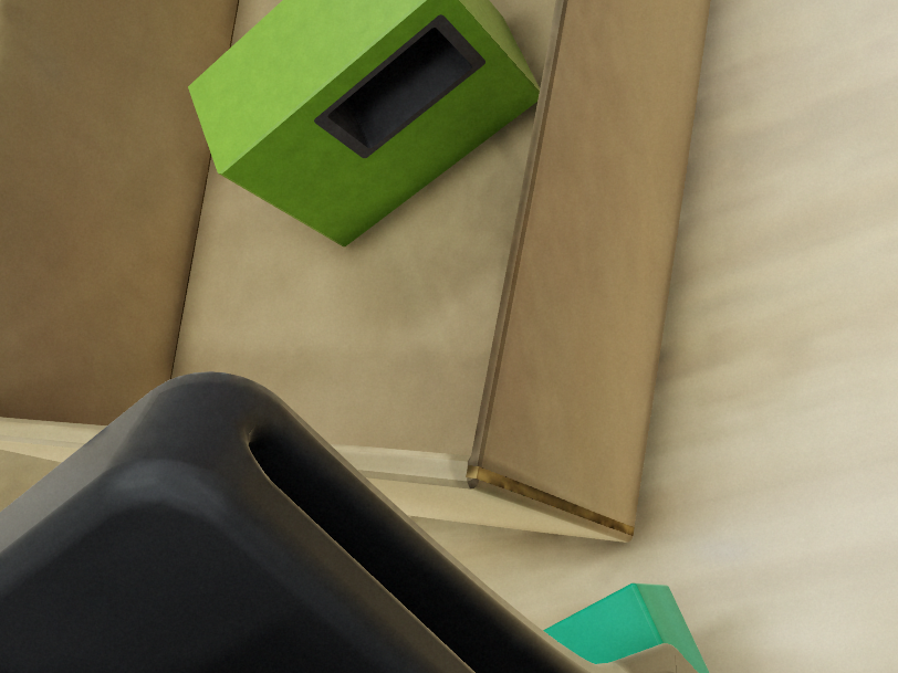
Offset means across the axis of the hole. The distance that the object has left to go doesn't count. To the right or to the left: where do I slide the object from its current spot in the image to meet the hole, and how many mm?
To the right, 8.3 mm
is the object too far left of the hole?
yes
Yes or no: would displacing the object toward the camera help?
No
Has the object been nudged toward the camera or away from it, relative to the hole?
Toward it
